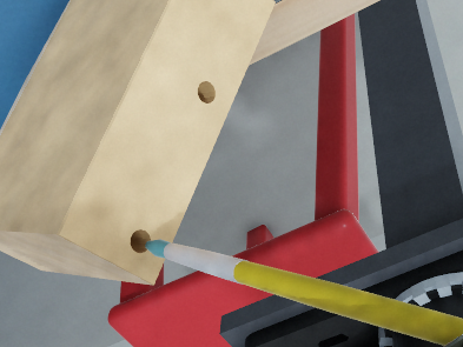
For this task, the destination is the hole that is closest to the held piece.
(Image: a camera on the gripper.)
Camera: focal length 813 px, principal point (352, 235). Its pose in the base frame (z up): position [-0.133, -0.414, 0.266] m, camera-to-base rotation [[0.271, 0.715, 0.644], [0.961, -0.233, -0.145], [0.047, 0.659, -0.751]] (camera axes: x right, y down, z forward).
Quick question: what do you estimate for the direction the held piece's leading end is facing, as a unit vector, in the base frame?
[0.21, -0.71, -0.67]

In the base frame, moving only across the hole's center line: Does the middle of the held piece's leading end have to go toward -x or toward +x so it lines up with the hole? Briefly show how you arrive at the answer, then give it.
Move toward the bottom of the picture ≈ -0.8 mm, along [0.68, -0.30, 0.67]
Move further from the camera ≈ -1.4 mm, along [0.71, 0.52, -0.48]
x: -0.8 × 0.68 + -1.4 × 0.71 = -1.5 mm
So: -x

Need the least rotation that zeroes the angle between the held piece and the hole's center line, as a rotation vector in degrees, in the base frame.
[-8, -1, -1]

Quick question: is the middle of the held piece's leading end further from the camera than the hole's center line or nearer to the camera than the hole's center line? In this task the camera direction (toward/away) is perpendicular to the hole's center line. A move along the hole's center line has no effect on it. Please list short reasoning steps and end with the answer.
Leading end at (148, 244), hole at (140, 241)
Gap along the axis ≈ 1.6 mm
Pushed straight in, it lands at (144, 244)
Its miss has a component of 4.6 px further from the camera
Scale that way ≈ 3.31 px/mm
Offset = 4.6 / 3.31 = 1.4 mm
So: Further

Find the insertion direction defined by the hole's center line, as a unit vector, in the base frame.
[0.21, -0.80, -0.56]

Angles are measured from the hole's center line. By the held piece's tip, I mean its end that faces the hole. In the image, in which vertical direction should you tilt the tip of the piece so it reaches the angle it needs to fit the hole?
Down

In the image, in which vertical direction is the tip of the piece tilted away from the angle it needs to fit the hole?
Up

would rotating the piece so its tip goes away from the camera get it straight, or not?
no

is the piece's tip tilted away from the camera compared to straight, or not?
yes
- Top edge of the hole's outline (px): (141, 229)
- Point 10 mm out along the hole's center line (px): (162, 242)
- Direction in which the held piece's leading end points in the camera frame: [-0.66, -0.13, 0.74]
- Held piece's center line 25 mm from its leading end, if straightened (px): (207, 249)
